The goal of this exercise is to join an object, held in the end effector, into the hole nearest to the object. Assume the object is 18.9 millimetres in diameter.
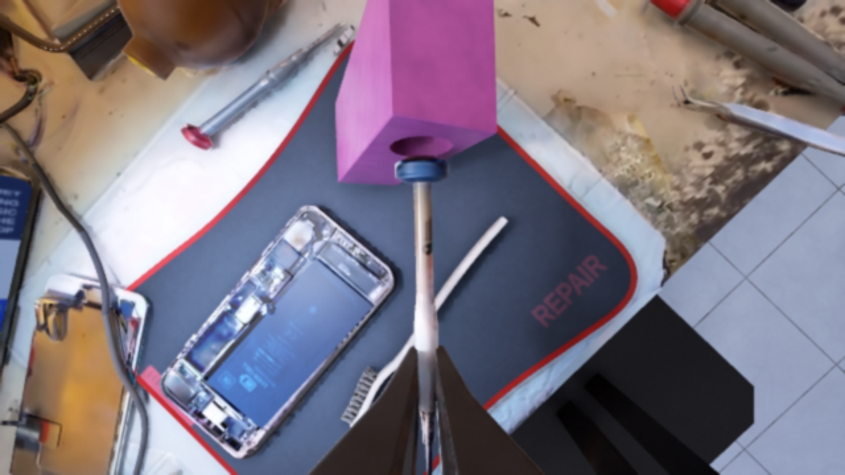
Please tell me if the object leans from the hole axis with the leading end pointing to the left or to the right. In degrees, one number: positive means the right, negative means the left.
+1
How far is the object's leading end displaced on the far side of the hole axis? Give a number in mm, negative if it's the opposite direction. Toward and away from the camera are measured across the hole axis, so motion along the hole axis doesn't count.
-3
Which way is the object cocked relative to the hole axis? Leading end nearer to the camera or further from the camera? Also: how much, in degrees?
Nearer, 5°
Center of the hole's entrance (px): (420, 147)
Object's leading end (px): (421, 158)
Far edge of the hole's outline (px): (421, 156)
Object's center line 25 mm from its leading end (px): (423, 230)
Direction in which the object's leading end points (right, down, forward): [-0.02, -0.99, -0.11]
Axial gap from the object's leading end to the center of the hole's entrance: 5 mm
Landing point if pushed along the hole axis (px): (421, 144)
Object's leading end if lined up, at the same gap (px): (421, 160)
